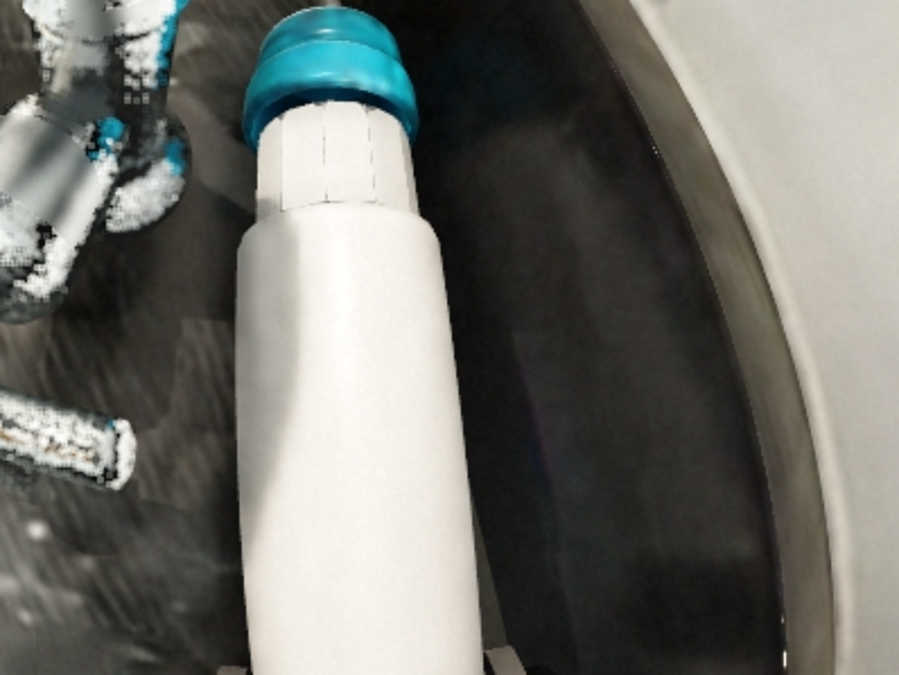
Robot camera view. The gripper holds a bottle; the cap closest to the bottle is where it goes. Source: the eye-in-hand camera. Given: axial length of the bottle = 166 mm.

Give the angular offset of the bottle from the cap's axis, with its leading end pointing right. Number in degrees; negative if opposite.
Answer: -1

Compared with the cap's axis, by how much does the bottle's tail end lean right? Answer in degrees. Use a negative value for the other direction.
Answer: 1

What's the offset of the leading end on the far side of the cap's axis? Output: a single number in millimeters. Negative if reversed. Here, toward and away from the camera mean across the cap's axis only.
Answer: 2

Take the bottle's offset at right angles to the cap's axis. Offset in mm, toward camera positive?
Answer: -2 mm
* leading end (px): [332, 147]
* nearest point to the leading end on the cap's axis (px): [331, 142]
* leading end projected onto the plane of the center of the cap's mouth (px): [332, 141]
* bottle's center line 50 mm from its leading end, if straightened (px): [340, 376]
